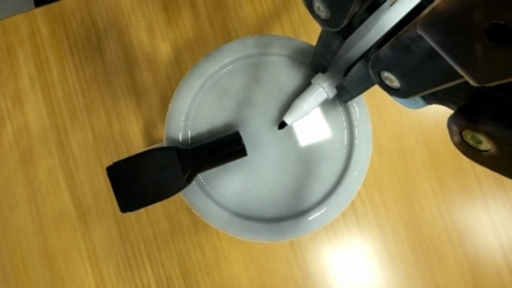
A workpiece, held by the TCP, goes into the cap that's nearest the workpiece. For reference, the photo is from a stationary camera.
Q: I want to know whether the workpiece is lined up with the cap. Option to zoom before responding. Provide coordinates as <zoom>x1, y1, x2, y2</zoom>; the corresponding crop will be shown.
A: <zoom>190, 10, 370, 190</zoom>
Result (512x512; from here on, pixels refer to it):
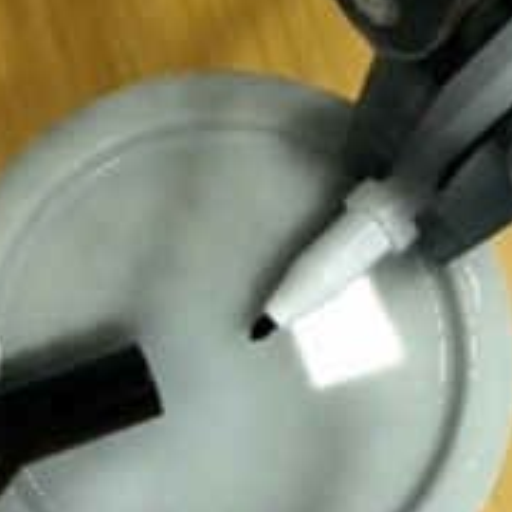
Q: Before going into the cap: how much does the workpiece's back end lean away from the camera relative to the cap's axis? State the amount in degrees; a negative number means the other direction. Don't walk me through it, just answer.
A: -3
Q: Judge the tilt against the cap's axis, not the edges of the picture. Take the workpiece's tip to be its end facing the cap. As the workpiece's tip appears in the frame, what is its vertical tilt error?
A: Tip tilted down
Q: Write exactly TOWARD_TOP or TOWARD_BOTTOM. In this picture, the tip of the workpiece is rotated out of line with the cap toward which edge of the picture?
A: TOWARD_BOTTOM
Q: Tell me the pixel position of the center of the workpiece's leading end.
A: (248, 341)
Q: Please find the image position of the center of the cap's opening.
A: (151, 377)
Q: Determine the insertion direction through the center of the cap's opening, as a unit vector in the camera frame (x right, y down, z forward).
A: [-0.94, 0.35, 0.00]
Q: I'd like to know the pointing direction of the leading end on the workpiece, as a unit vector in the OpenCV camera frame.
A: [-0.73, 0.68, 0.06]
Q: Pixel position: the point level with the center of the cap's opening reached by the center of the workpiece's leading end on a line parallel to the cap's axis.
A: (152, 377)
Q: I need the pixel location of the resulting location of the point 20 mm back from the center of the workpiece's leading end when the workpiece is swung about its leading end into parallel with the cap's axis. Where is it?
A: (394, 286)
